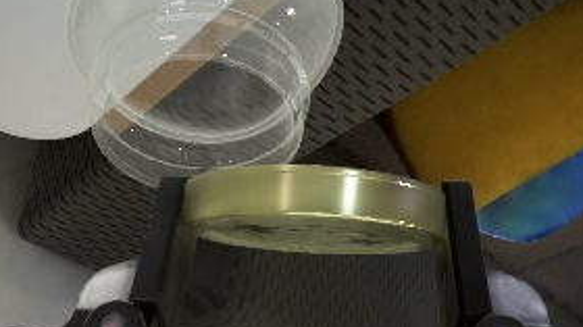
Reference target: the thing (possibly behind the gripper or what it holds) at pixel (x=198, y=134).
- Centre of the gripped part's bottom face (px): [314, 196]
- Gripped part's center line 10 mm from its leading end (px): [312, 235]
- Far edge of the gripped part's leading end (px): [309, 218]
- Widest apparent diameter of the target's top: 216 px
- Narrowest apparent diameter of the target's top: 144 px
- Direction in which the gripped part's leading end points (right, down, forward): [0.06, -0.96, 0.26]
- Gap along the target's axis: 23 mm
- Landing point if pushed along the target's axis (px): [308, 131]
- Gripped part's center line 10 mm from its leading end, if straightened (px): [317, 229]

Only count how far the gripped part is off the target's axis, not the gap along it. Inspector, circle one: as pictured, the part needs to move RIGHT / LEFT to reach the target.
Left

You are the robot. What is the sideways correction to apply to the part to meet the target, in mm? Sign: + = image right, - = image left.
-31 mm

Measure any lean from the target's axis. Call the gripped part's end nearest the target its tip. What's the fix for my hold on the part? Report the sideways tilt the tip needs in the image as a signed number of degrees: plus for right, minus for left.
-5°

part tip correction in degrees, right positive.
-5

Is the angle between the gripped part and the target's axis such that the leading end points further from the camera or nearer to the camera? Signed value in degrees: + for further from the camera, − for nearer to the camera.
-25
